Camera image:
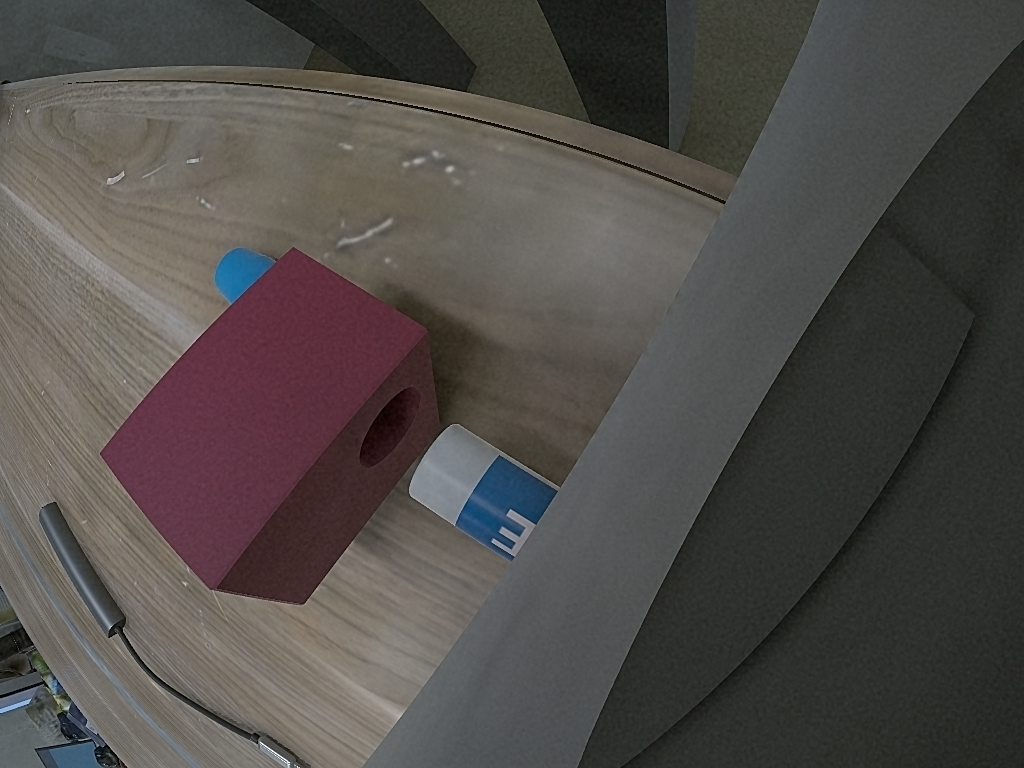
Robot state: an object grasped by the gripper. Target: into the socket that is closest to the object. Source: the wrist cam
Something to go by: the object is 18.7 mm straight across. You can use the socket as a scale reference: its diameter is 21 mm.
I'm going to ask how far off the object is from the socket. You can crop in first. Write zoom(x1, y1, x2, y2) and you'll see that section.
zoom(280, 310, 540, 570)
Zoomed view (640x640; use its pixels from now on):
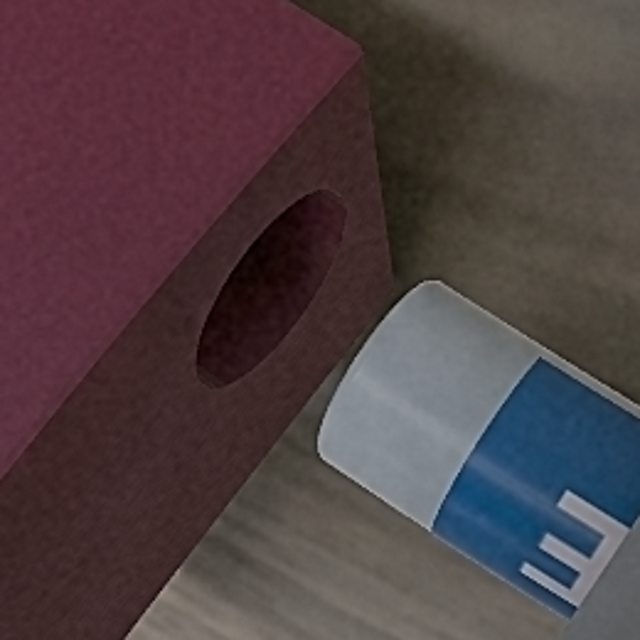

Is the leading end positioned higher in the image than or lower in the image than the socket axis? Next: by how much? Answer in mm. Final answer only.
lower, 0.3 mm

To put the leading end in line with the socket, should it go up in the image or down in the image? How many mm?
up, 0.3 mm

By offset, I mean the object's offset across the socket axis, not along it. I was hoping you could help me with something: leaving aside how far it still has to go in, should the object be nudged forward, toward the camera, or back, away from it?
forward

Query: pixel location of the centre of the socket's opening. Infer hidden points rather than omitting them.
(273, 290)

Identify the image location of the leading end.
(377, 367)

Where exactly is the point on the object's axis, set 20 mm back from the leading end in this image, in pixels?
(571, 492)

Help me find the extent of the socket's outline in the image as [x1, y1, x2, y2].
[195, 188, 345, 387]

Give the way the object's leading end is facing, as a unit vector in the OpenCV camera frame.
[-0.85, -0.51, 0.17]

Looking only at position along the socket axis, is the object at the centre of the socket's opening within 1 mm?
no

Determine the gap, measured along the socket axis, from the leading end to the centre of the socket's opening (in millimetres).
11.4 mm

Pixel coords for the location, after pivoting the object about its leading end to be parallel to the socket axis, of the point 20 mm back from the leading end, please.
(569, 495)

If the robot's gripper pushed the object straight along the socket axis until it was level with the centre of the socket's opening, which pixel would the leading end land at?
(276, 296)

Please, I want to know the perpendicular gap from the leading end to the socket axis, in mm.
1.6 mm
